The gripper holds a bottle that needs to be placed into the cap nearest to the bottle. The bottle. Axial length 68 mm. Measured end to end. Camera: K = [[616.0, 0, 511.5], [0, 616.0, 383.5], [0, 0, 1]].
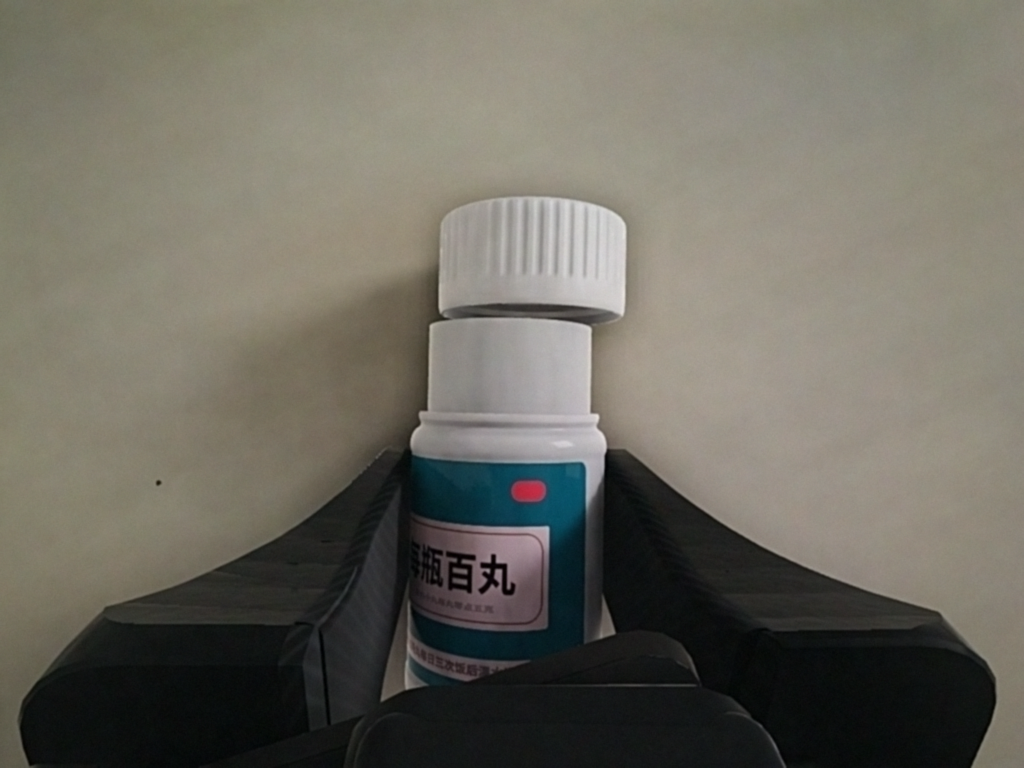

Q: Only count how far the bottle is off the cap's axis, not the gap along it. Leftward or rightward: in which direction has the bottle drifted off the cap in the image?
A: Leftward

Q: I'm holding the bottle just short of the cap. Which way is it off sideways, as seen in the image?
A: Left.
